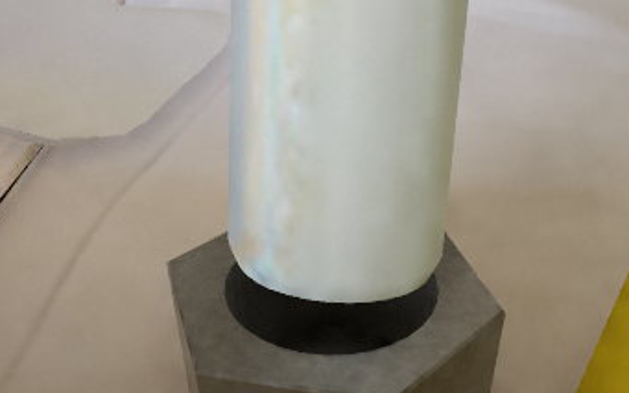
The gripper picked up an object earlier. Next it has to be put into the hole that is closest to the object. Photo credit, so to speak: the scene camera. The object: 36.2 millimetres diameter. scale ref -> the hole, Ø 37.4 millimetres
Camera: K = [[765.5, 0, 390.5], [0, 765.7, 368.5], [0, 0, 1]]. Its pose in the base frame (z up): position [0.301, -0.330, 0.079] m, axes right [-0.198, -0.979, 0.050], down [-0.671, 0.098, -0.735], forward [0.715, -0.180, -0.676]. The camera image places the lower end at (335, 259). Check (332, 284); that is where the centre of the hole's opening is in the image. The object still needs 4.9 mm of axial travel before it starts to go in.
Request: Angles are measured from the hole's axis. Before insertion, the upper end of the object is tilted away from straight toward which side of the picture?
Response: Right
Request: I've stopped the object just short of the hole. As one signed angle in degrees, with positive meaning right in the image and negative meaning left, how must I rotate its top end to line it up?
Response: -3°
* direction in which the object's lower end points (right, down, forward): [-0.09, 0.85, 0.52]
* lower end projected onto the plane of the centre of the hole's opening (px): (335, 282)
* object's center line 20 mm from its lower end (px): (342, 143)
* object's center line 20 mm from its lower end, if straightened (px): (335, 152)
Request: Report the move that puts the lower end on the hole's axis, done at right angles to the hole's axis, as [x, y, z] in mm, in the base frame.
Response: [-0.5, 0.6, 0.0]
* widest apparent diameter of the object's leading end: 201 px
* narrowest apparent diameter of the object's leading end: 81 px
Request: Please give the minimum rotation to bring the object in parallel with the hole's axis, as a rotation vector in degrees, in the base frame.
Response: [-5, -11, 0]
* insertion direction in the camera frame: [-0.05, 0.74, 0.68]
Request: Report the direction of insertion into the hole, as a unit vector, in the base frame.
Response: [0.00, 0.00, -1.00]
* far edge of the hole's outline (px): (332, 226)
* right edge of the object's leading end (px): (434, 265)
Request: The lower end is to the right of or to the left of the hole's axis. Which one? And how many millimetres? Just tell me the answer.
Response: right, 0.5 mm
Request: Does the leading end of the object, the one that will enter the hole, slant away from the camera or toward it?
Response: toward
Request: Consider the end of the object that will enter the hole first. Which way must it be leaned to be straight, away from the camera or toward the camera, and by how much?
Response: Away from the camera, 11°
